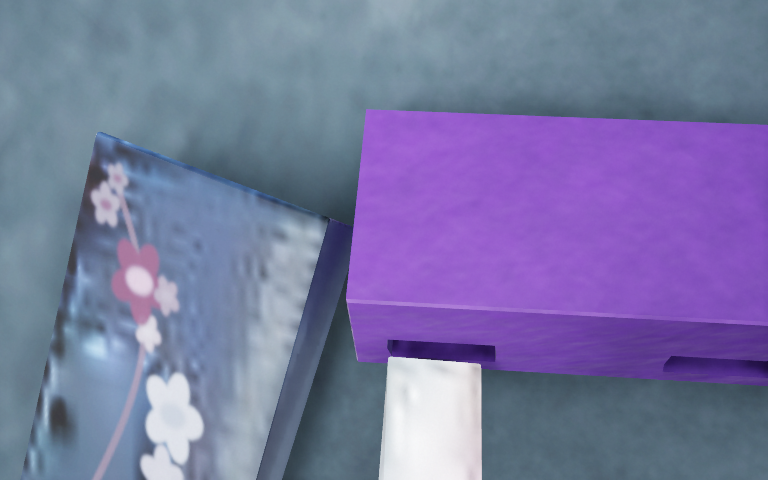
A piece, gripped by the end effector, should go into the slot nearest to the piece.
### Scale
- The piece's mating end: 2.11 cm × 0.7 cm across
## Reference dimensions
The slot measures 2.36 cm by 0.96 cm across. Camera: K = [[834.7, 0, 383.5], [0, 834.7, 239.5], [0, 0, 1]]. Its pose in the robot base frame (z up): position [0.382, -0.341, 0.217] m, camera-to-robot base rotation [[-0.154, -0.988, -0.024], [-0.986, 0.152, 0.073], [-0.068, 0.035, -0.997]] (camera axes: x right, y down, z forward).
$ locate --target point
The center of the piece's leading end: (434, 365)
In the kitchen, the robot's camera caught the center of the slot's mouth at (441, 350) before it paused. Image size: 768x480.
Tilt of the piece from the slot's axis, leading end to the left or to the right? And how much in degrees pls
1° left
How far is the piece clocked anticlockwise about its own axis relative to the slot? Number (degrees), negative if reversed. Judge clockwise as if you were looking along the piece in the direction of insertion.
-7
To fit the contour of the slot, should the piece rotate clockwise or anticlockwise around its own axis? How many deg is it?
7° anticlockwise
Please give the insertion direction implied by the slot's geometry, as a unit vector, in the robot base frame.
[0.84, -0.17, -0.51]
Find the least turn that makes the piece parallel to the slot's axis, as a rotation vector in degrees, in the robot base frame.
[0, 0, -1]
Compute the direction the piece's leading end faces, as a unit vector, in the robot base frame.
[0.84, -0.16, -0.52]
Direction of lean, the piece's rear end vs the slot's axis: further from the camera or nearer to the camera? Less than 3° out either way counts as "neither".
neither
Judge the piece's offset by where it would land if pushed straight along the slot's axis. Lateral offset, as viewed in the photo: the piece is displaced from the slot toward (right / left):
Left
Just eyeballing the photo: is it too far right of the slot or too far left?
It's too far left.
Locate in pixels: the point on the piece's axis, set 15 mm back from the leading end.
(431, 434)
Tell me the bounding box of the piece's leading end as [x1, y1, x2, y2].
[388, 355, 481, 372]
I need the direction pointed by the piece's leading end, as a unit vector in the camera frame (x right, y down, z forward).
[0.07, -0.87, 0.48]
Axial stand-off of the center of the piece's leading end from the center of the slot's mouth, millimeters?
3 mm
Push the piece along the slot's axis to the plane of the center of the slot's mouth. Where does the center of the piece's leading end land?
(434, 350)
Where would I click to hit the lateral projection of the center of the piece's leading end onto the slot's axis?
(441, 366)
